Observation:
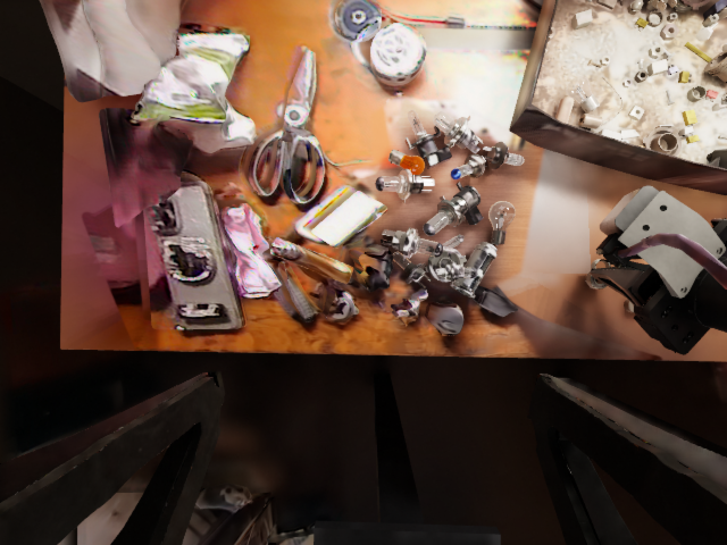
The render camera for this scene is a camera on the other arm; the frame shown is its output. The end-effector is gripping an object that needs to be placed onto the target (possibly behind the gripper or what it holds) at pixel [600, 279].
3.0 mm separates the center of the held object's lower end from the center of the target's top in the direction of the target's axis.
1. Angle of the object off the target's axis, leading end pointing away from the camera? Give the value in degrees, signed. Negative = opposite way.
4

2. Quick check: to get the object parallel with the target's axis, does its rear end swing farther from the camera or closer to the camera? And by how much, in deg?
farther, 4 deg

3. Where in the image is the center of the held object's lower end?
[598, 267]

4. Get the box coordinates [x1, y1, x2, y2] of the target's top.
[590, 270, 609, 289]

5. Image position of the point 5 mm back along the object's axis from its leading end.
[601, 267]

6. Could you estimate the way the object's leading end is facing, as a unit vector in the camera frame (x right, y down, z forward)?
[0.08, 0.00, 1.00]

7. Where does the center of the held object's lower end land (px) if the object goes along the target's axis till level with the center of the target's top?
[596, 267]
